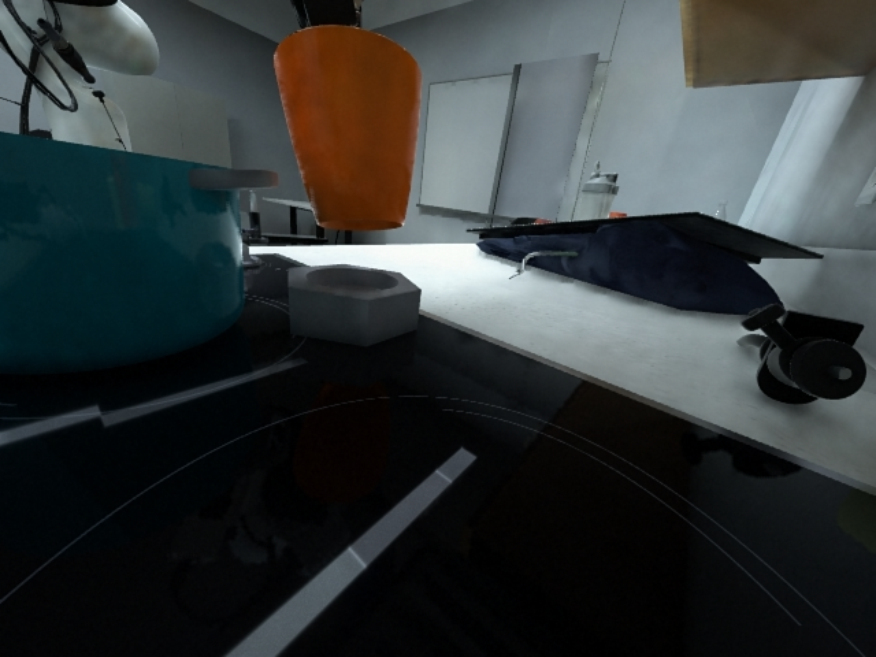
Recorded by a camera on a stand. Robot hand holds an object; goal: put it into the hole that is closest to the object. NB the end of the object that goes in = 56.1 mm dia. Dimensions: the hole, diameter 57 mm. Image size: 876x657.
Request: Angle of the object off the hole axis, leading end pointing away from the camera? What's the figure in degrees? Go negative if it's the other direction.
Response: -12
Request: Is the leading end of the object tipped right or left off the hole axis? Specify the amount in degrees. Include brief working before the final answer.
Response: Leading end at (361, 226)
50 mm back along its center line: (355, 134)
If it were straight, that would be at (365, 130)
The difference has a component of 10.0 px left
At about 1.88 px/mm, that's 10.0 / 1.88 = 5.3 mm
Its tail end leans asin(5.3 / 50) = 6° that way, so its leading end points right
Final answer: Right, 6 degrees
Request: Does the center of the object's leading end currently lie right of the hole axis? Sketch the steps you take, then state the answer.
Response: Leading end at (361, 226), hole at (354, 278)
Gap along the axis ≈ 32.6 mm
Pushed straight in, it lands at (359, 279)
Its miss has a component of 5.7 px right
Scale that way ≈ 1.62 px/mm
Offset = 5.7 / 1.62 = 3.5 mm
Final answer: Yes
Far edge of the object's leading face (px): (362, 230)
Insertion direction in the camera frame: [-0.13, 0.92, 0.36]
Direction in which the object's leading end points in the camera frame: [0.02, 0.98, 0.19]
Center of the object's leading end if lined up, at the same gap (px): (355, 225)
